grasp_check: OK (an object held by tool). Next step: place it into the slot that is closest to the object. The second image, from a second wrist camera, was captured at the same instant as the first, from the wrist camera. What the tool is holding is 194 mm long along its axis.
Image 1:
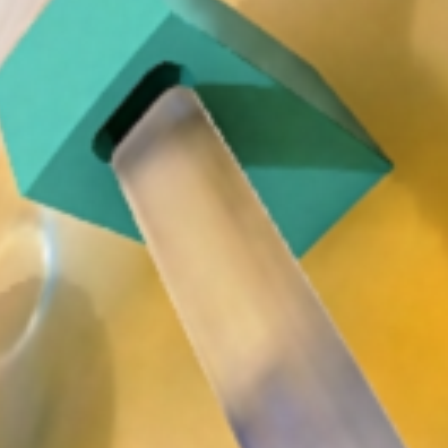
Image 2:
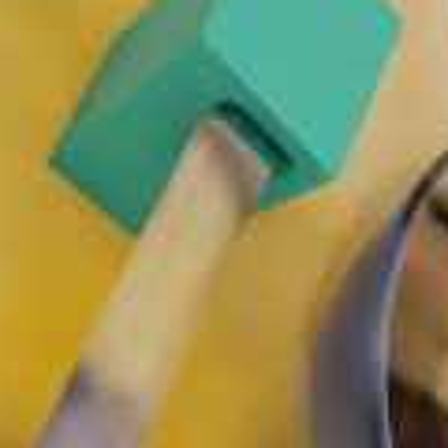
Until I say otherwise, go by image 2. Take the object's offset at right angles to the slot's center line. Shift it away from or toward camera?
Toward
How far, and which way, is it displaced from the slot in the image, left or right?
2.0 mm left
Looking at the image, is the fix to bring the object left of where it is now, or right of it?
The fix is to bring it right.
